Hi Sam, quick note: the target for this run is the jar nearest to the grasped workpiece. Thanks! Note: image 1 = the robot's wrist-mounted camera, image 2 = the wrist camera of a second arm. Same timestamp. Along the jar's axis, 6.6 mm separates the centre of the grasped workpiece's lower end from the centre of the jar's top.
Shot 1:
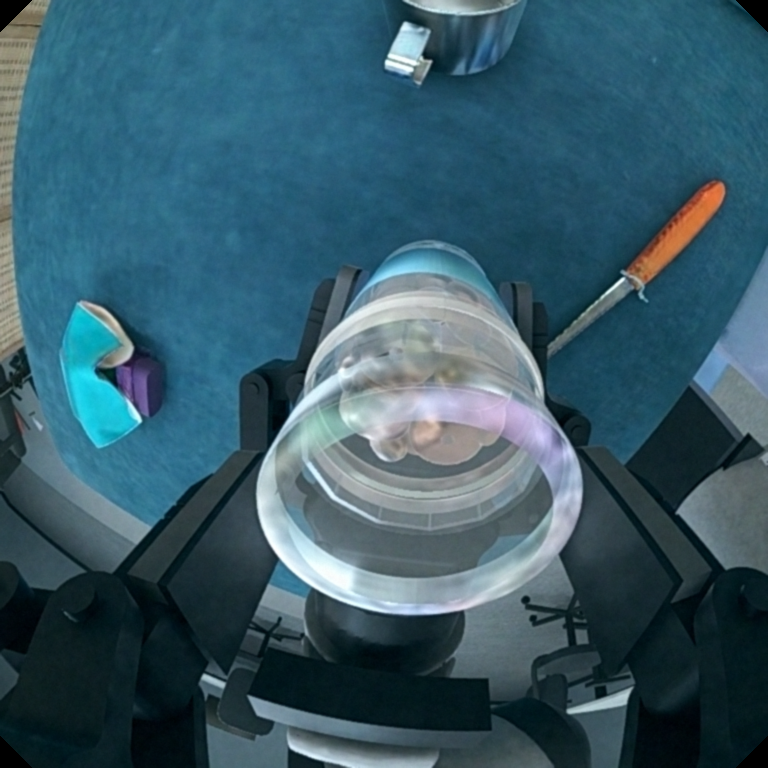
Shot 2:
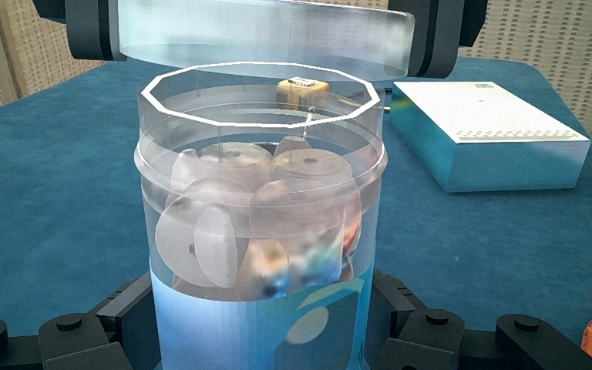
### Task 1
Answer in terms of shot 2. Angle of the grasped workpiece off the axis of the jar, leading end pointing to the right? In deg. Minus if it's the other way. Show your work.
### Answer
Leading end at [266, 58]
10 mm back along its center line: [270, 5]
If it were straight, that would be at [266, 6]
The difference has a component of 3.8 px to the right
At about 5.21 px/mm, that's 3.8 / 5.21 = 0.7 mm
Its back end leans asin(0.7 / 10) = 4° that way, so its leading end points to the left
So: -4

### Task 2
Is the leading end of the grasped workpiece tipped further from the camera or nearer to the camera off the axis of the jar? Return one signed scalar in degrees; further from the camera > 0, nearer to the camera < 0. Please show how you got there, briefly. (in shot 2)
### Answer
If it were straight, the grasped workpiece would be seen about 77° from end-on
It's seen about 85° from end-on
Its back end leans 85 - 77 = 8° further from the camera, so its leading end points nearer to the camera
So: -8

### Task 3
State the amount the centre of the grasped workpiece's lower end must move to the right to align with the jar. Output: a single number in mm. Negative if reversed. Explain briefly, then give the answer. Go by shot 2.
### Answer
Leading end at [266, 58], jar at [265, 86]
Gap along the axis ≈ 6.6 mm
Pushed straight on, it lands at [267, 90]
Its miss has a component of 1.2 px to the right
Scale that way ≈ 4.78 px/mm
Offset = 1.2 / 4.78 = 0.3 mm
So: -0.3

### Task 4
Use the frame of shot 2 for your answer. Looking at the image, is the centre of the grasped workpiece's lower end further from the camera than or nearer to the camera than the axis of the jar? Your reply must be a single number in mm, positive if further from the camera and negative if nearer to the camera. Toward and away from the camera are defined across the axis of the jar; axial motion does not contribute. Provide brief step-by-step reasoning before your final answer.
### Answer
Shot 2: leading end at [266, 58], jar at [265, 86]
Shot 1: leading end at [420, 493], jar at [423, 457]
Let g be the gap along the axis, d the offset away from shot 2's camera, and s the offset to the right in shot 2
s ≈ 0.3 mm
In shot 2 it looks 5.4 mm out along the axis: 0.96 g + 0.27 d = 5.4
In shot 1 it looks 7.0 mm out along the axis: 0.68 g - 0.73 d + 0.04 s = 7.0
Solving: g = 6.6 mm, d = -3.4 mm
So: -3.4

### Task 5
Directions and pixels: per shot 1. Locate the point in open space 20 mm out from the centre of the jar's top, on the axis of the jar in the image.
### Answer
[414, 542]

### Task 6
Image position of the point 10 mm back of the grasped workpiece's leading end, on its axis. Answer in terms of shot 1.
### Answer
[421, 533]

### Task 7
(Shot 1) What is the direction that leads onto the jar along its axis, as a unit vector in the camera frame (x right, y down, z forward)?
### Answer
[0.14, -0.51, 0.85]

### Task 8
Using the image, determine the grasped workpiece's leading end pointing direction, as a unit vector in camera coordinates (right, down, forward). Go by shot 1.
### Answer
[0.06, -0.41, 0.91]

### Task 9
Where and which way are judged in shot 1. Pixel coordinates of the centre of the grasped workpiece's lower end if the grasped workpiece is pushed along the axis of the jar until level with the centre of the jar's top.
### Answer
[422, 469]
